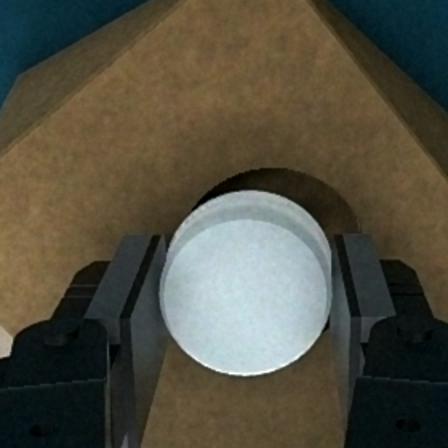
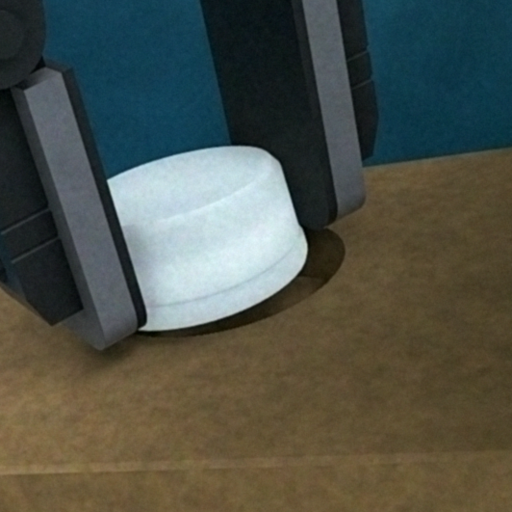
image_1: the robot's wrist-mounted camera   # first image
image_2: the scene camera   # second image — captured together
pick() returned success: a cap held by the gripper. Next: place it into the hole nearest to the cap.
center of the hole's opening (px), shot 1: [271, 259]
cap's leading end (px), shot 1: [250, 269]
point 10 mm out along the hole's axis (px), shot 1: [272, 276]
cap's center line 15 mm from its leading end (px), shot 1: [247, 295]
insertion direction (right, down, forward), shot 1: [-0.06, -0.25, 0.97]
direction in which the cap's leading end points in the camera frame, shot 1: [-0.04, -0.25, 0.97]
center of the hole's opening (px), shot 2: [223, 275]
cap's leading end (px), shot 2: [203, 280]
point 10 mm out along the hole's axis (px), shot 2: [206, 213]
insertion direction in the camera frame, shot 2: [0.28, 0.84, 0.47]
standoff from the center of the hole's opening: 0.0015 m
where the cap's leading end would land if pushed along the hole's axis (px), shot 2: [206, 289]
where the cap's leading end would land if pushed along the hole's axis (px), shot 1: [250, 267]
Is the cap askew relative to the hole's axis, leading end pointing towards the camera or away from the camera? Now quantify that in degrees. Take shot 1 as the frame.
away, 0.5 degrees
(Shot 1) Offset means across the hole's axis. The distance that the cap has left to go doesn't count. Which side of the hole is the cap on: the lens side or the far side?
the far side
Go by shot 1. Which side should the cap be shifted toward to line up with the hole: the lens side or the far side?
the lens side
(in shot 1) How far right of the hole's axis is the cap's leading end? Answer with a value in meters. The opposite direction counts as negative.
-0.0041
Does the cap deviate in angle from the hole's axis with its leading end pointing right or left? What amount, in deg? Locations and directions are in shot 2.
right, 1.2 degrees
